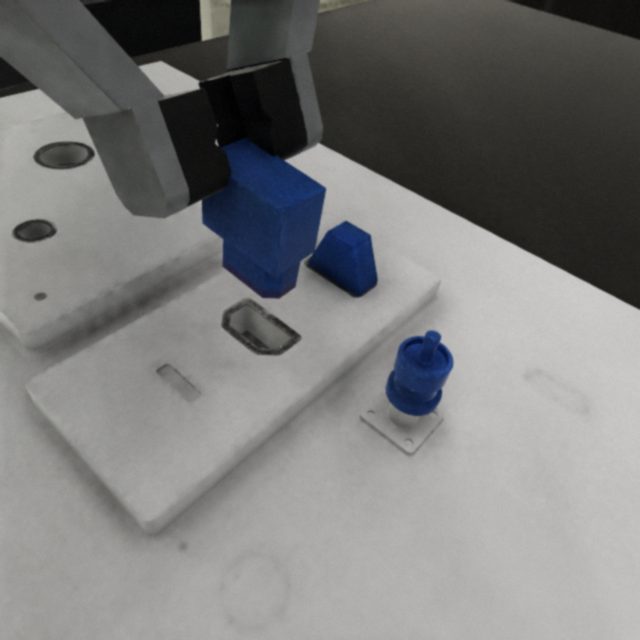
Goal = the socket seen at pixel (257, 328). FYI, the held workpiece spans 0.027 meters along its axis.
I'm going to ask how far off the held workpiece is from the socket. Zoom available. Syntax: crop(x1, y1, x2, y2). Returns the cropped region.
crop(40, 130, 430, 520)
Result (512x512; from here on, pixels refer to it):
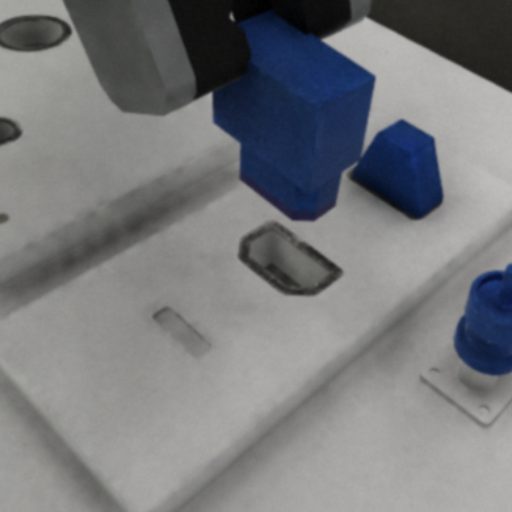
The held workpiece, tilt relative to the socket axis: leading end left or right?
left
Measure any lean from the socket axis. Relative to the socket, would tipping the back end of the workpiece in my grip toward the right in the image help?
No
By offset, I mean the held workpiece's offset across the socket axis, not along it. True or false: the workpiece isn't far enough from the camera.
True
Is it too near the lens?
Yes
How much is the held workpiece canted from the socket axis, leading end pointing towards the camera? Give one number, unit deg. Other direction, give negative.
-4
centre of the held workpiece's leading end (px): (282, 189)
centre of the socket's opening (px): (285, 259)
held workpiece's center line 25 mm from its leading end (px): (294, 66)
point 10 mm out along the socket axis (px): (286, 226)
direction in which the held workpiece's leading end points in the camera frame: [-0.17, 0.64, 0.75]
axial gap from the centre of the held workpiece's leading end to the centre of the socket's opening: 30.8 mm
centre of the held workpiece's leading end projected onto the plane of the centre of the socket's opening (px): (279, 303)
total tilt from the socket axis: 5°
